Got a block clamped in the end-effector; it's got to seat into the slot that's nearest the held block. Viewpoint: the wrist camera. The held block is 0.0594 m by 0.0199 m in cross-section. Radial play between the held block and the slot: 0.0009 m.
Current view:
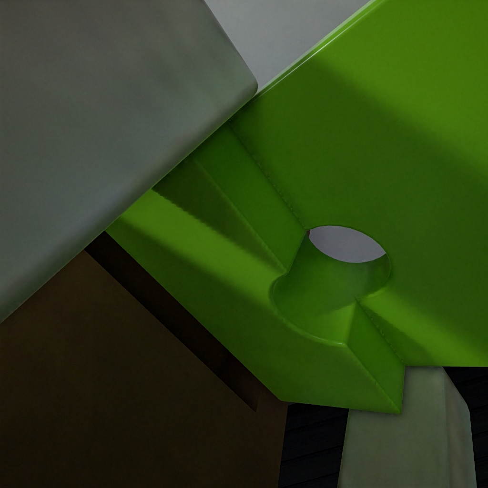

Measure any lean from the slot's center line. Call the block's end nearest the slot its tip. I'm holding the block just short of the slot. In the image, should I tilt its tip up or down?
Down
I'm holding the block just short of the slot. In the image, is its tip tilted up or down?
Up
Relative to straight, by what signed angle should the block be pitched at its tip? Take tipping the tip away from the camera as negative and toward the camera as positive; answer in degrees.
+12°
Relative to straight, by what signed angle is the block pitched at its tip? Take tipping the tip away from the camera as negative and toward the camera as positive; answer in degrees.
-12°
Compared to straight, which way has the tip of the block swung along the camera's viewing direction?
Away from the camera
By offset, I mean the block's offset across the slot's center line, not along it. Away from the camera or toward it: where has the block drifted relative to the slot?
Away from it
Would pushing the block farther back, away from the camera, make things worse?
Yes
